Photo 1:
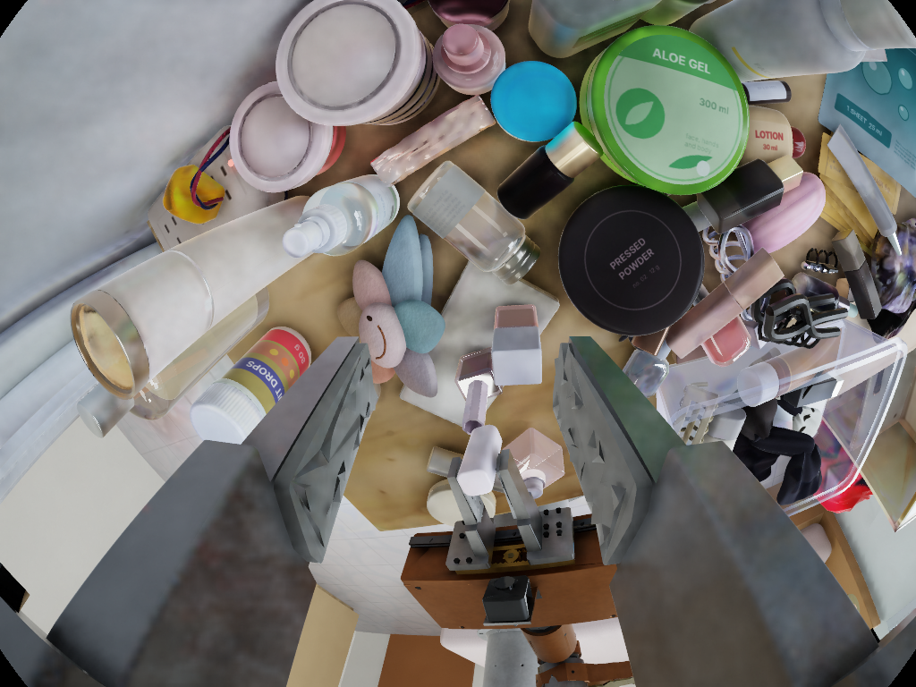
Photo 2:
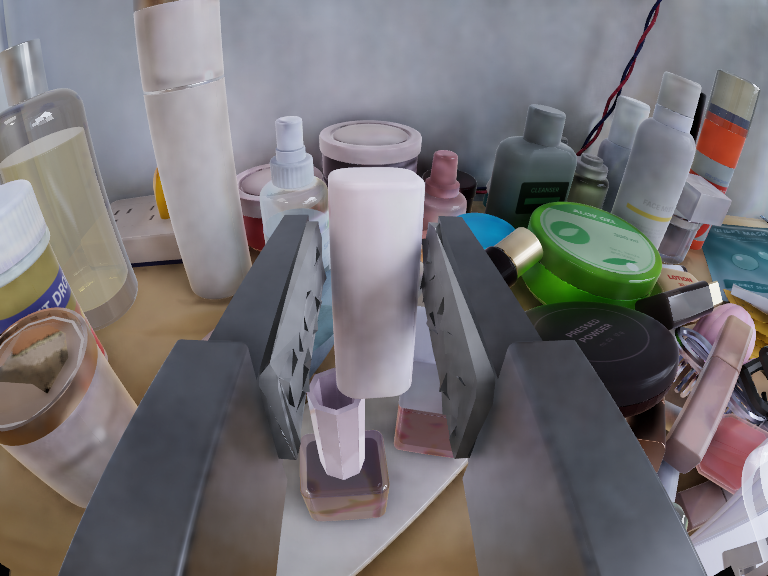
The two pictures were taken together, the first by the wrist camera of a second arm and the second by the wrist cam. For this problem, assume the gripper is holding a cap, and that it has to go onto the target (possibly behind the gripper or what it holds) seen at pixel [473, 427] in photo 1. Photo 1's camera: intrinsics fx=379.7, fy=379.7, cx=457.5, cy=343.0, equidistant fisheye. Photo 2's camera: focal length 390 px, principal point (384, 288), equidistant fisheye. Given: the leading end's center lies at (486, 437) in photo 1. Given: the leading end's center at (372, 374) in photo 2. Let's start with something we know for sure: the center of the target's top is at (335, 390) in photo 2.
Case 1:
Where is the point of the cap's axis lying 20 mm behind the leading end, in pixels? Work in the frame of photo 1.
(481, 456)
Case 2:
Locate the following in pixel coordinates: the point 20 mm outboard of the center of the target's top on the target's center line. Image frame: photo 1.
(469, 450)
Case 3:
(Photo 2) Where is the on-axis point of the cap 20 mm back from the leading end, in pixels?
(373, 294)
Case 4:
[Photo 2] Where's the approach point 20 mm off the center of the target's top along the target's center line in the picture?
(330, 333)
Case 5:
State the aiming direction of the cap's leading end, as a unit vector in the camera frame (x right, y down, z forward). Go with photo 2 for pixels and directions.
[-0.02, 0.89, 0.45]
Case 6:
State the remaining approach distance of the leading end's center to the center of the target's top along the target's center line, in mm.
9 mm
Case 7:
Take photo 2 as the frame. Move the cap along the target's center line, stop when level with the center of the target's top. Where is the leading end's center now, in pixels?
(371, 397)
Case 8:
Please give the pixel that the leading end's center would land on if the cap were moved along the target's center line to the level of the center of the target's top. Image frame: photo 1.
(487, 426)
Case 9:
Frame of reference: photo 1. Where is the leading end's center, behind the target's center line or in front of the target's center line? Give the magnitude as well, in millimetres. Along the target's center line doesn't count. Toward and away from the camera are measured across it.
2 mm in front
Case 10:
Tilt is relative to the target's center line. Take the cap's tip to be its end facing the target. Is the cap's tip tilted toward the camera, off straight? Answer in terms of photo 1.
No.
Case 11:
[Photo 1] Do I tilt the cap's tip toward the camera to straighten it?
Yes.
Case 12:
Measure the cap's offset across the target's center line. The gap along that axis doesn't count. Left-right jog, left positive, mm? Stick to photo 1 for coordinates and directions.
9 mm
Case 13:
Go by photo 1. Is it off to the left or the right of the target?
right
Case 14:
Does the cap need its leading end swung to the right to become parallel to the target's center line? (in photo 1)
no
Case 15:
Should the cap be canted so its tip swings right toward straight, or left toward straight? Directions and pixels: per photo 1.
Left
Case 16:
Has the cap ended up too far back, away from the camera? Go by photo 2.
No
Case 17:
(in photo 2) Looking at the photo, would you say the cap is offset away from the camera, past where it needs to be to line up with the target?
No
